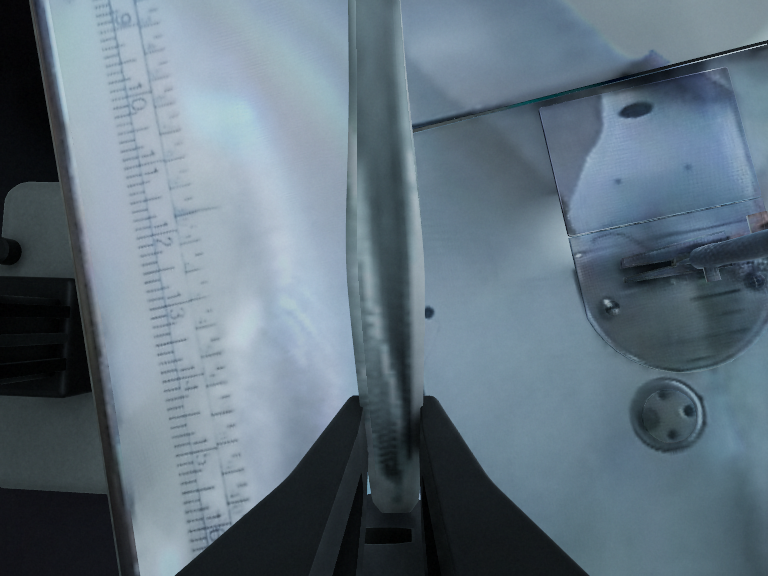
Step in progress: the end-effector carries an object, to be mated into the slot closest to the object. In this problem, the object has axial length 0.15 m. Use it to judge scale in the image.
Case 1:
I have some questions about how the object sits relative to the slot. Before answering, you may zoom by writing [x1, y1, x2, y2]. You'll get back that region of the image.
[230, 286, 520, 576]
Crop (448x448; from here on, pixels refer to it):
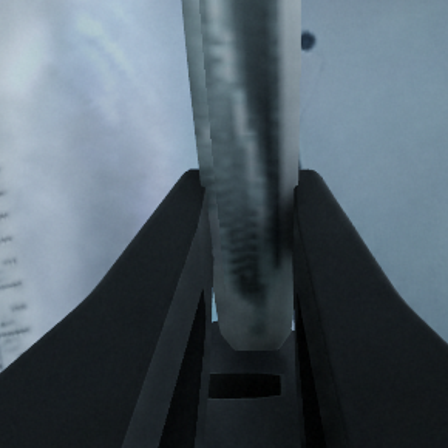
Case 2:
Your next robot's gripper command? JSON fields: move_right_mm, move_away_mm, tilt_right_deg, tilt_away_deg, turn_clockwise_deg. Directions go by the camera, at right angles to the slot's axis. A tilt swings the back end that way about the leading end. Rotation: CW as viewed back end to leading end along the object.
{"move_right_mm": -3.1, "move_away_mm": -5.0, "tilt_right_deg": 0, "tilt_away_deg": 20, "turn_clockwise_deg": 0}
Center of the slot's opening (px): (238, 385)
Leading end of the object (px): (256, 339)
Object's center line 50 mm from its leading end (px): (249, 141)
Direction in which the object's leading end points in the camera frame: [0.03, 0.74, 0.67]
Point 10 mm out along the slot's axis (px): (235, 335)
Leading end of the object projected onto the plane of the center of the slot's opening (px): (257, 358)
